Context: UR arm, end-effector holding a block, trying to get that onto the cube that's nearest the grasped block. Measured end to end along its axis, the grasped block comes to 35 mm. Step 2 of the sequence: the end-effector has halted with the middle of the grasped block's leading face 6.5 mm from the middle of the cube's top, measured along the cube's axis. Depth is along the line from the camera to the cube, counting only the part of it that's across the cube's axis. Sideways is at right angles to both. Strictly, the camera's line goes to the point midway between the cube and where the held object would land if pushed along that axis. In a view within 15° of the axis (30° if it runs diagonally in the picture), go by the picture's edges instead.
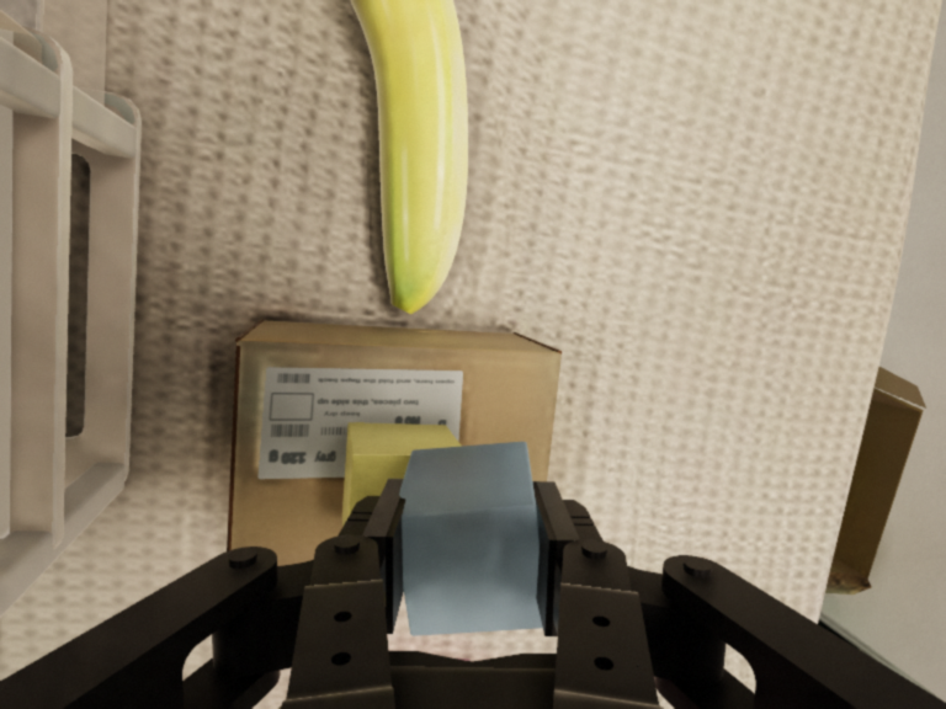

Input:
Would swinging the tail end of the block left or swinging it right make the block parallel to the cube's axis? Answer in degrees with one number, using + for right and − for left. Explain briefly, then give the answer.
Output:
Leading end at (474,496)
30 mm back along its center line: (471,560)
If it were straight, that would be at (502,545)
The difference has a component of 34.8 px left
At about 4.09 px/mm, that's 34.8 / 4.09 = 8.5 mm
Its tail end leans asin(8.5 / 30) = 16° that way, so its leading end points right
Answer: 16
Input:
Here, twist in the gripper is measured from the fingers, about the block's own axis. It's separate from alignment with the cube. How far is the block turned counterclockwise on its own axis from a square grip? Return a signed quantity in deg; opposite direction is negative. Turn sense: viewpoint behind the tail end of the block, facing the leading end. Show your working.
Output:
Across its leading end, its midline runs from (418,501) to (530,492)
Square in the fingers, that would run from (418,494) to (530,498)
So it's rolled about 7° counterclockwise
Answer: 7
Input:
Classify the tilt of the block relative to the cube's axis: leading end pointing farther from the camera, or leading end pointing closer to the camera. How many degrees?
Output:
closer, 1°
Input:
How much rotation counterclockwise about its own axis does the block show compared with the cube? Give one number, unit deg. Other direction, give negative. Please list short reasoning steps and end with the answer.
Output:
Across its leading end, its midline runs from (418,501) to (530,492)
Matched to the cube, that would run from (418,490) to (530,503)
So it's rolled about 12° counterclockwise
Answer: 12
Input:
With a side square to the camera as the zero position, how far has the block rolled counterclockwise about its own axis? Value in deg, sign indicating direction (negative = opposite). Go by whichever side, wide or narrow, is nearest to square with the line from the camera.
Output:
8
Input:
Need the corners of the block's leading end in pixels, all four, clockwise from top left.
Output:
(411,449), (526,440), (534,542), (425,550)
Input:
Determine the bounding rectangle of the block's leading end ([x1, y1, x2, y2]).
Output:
[411, 440, 534, 550]
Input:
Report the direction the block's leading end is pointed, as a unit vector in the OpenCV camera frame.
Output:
[0.03, -0.28, 0.96]
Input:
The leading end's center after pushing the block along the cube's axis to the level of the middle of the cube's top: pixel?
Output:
(469,488)
